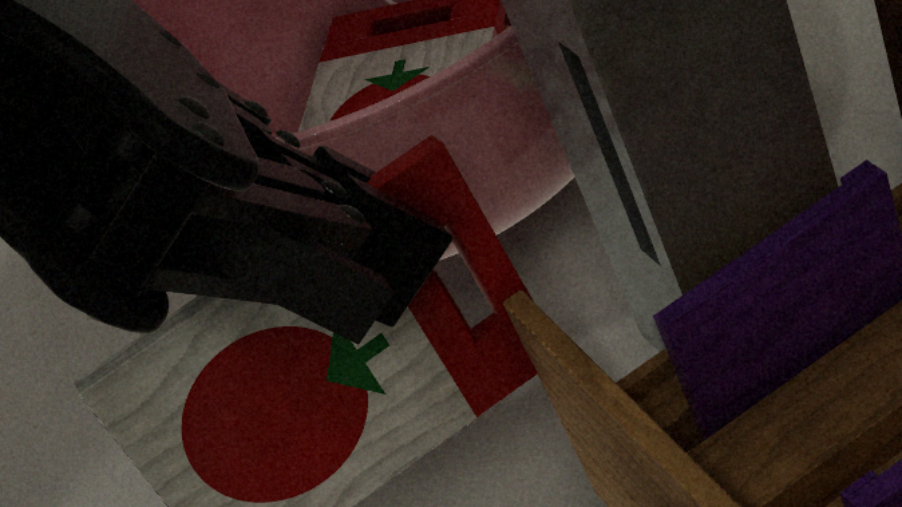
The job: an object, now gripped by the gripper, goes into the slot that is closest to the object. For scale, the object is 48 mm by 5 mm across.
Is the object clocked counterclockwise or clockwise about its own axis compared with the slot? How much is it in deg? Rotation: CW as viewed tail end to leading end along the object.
9 degrees counterclockwise
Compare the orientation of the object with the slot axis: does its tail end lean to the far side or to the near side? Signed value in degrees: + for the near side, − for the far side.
-1
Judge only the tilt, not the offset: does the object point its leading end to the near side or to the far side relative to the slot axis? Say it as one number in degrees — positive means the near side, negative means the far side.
1
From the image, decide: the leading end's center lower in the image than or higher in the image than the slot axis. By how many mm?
2 mm lower
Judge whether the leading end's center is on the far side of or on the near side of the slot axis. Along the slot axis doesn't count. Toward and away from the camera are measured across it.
near side
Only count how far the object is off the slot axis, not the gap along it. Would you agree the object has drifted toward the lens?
Yes
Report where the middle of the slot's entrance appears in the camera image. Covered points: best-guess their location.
[611, 159]
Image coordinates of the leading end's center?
[500, 248]
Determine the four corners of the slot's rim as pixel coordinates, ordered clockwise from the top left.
[557, 40], [578, 56], [661, 266], [640, 249]
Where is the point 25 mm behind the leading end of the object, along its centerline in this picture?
[380, 333]
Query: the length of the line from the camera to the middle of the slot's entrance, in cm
28.6 cm
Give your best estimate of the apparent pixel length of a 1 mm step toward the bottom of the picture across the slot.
5.7
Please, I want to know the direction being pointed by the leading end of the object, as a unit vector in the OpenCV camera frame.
[0.81, -0.57, 0.12]
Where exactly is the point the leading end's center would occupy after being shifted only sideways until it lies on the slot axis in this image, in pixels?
[490, 241]
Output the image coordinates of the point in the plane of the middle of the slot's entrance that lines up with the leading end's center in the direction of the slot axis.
[624, 164]
